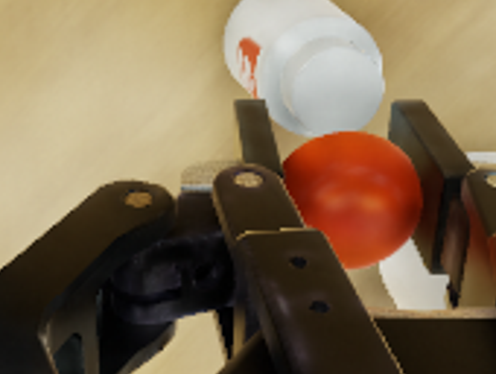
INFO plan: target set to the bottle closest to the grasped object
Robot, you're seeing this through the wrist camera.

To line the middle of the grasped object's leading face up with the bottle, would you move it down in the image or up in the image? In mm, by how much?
13.5 mm up

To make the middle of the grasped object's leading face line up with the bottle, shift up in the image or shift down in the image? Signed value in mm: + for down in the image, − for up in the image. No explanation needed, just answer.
-13.5

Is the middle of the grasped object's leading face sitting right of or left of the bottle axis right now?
Left

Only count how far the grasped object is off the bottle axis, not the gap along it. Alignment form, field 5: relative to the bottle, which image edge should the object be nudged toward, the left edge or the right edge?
Right edge

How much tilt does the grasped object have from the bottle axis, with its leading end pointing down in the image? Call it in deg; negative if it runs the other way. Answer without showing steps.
-8

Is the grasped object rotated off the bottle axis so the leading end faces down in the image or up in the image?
Up

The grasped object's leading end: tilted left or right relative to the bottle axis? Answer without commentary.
Right
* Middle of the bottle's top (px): (338, 94)
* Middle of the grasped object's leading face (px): (342, 192)
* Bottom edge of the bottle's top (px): (335, 139)
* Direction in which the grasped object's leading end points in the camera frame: [0.02, -0.47, 0.89]
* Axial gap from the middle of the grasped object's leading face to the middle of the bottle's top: 22.4 mm
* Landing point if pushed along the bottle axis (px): (309, 150)
